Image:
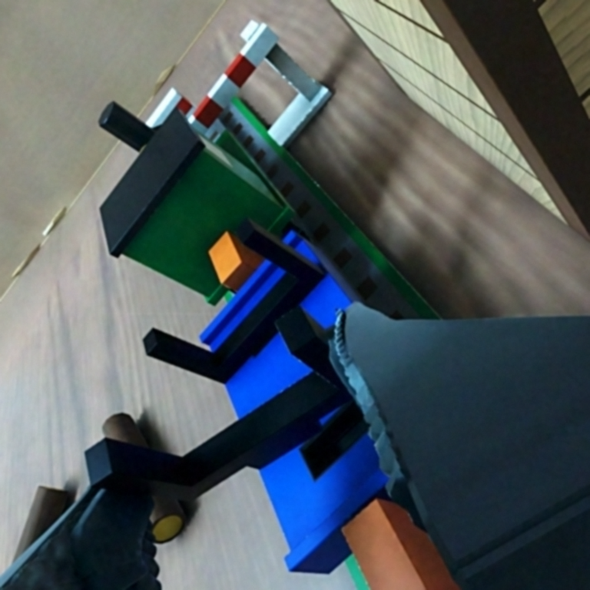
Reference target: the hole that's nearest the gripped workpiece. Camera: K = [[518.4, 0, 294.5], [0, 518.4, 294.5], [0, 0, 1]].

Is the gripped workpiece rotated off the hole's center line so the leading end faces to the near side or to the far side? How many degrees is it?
16° to the far side

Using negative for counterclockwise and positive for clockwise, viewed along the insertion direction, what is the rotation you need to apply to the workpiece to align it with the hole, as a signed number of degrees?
-7°

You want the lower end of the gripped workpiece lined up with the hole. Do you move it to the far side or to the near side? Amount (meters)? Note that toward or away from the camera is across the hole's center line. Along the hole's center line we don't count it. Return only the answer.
0.0007 m to the near side

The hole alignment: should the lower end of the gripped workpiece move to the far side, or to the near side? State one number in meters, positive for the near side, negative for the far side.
+0.0007
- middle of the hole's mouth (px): (334, 438)
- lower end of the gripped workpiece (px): (289, 438)
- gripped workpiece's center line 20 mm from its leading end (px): (251, 422)
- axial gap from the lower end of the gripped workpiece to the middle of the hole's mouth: 0.0166 m
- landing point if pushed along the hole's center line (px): (328, 450)
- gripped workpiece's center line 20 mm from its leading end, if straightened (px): (232, 420)
